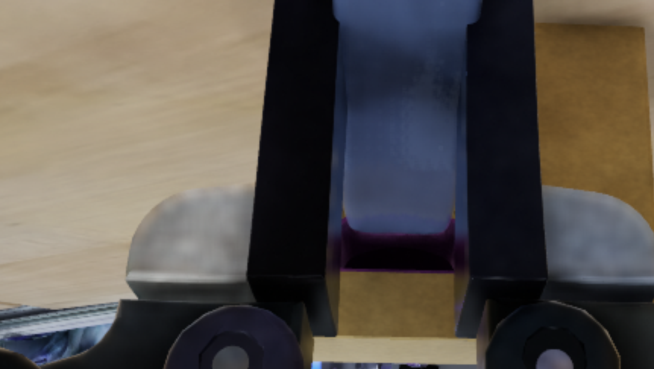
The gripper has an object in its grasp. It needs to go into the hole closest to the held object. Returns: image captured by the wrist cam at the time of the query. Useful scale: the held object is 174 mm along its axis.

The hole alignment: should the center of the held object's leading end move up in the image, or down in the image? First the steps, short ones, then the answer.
Leading end at (398, 227), hole at (400, 239)
Gap along the axis ≈ 2.6 mm
Pushed straight in, it lands at (398, 231)
Its miss has a component of 8.5 px up in the image
Scale that way ≈ 5.5 px/mm
Offset = 8.5 / 5.5 = 1.5 mm
Answer: Down

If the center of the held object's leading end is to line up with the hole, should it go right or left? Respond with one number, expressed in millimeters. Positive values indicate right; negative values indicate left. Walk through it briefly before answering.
Leading end at (398, 227), hole at (400, 239)
Gap along the axis ≈ 2.6 mm
Pushed straight in, it lands at (398, 231)
Its miss has a component of 2.2 px left
Scale that way ≈ 5.6 px/mm
Offset = 2.2 / 5.6 = 0.4 mm
Answer: +0.4

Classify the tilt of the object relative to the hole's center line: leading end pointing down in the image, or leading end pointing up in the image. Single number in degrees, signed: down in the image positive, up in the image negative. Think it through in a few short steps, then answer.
Leading end at (398, 227)
50 mm back along its center line: (402, 91)
If it were straight, that would be at (400, 136)
The difference has a component of 45.9 px up in the image
At about 7.34 px/mm, that's 45.9 / 7.34 = 6.3 mm
Its back end leans asin(6.3 / 50) = 7° that way, so its leading end points down in the image
Answer: +7

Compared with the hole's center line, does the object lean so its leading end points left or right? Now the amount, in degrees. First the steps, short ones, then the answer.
Leading end at (398, 227)
50 mm back along its center line: (402, 91)
If it were straight, that would be at (400, 136)
The difference has a component of 1.2 px right
At about 7.83 px/mm, that's 1.2 / 7.83 = 0.2 mm
Its back end leans asin(0.2 / 50) = 0° that way
Answer: 0°
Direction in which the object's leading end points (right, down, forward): [-0.07, 0.46, 0.88]
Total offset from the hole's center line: 1.6 mm
